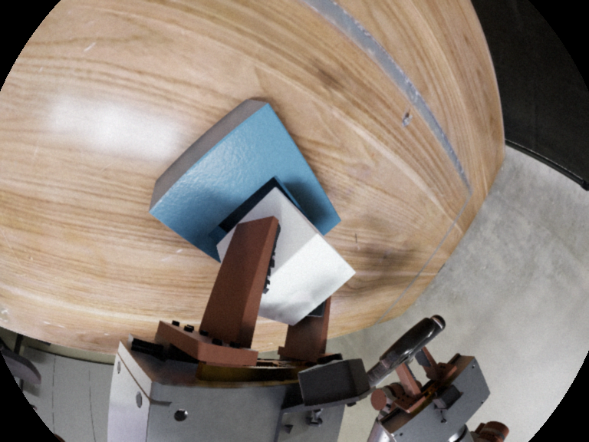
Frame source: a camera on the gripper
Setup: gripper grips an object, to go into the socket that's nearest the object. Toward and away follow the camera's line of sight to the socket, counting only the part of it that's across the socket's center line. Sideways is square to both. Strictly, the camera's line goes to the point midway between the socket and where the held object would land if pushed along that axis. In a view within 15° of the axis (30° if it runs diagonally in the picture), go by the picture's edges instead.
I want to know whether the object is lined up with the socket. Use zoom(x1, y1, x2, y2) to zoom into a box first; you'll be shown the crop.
zoom(170, 130, 370, 330)
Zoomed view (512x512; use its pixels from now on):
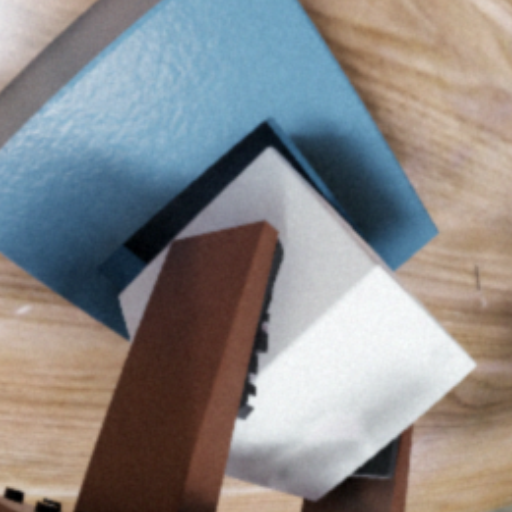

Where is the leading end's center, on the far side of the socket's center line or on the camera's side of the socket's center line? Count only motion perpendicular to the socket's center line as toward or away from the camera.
Far side

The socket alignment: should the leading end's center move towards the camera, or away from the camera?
Towards
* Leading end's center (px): [254, 271]
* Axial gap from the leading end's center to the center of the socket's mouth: 3.3 mm
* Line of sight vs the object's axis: 42 degrees
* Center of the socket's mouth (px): [243, 254]

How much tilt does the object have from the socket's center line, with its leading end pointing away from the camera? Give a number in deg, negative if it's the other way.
1
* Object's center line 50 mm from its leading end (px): [339, 406]
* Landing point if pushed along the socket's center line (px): [250, 264]
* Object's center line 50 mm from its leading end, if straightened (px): [341, 407]
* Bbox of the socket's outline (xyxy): [94, 114, 368, 361]
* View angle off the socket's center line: 41 degrees

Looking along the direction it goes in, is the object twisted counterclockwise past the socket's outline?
Yes.

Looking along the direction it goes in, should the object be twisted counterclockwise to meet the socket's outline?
No.

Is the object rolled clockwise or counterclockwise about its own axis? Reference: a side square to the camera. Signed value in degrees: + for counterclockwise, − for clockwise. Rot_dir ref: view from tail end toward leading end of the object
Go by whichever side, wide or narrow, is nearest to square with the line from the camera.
16
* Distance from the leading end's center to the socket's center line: 4.3 mm
